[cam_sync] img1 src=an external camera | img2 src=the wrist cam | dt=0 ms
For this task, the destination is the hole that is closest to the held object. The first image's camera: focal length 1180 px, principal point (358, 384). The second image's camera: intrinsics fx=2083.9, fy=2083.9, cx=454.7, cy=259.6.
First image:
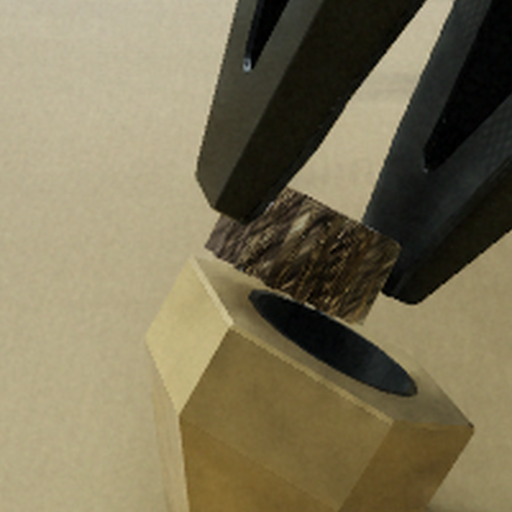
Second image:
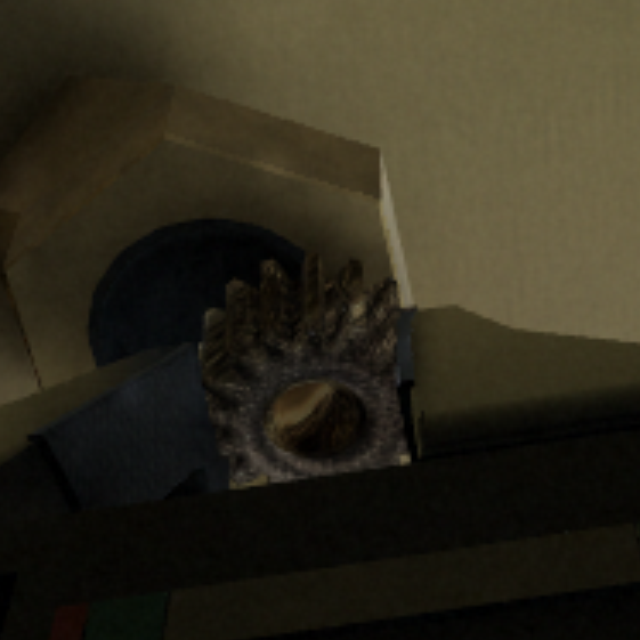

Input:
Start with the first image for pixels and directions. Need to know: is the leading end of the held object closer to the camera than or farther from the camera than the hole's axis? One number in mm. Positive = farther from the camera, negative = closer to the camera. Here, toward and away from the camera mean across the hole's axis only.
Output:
-3.0

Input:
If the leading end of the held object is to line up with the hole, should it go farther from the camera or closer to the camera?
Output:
Farther

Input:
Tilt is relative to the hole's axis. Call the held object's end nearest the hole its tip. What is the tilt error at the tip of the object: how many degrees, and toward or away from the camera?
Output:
7° toward the camera

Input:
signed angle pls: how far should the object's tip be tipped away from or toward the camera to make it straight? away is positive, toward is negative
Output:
+7°
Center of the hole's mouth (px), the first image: (334, 341)
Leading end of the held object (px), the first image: (283, 285)
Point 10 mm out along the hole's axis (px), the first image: (375, 272)
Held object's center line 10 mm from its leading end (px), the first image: (321, 210)
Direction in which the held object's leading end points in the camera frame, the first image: [-0.45, 0.88, 0.13]
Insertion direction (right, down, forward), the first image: [-0.51, 0.83, 0.24]
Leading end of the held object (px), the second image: (313, 346)
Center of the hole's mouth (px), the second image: (216, 333)
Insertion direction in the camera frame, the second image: [-0.04, -0.45, 0.89]
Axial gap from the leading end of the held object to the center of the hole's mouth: 3.4 mm
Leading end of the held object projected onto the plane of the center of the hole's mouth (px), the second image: (313, 329)
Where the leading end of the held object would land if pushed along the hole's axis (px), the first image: (269, 310)

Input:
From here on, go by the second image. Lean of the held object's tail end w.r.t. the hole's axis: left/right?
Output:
Right

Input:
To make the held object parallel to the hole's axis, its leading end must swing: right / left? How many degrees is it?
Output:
2 deg right

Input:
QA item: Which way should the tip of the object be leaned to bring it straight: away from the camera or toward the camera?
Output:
The tip should be leaned 7° away from the camera.

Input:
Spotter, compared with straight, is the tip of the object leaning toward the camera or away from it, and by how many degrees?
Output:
Toward the camera, 7°
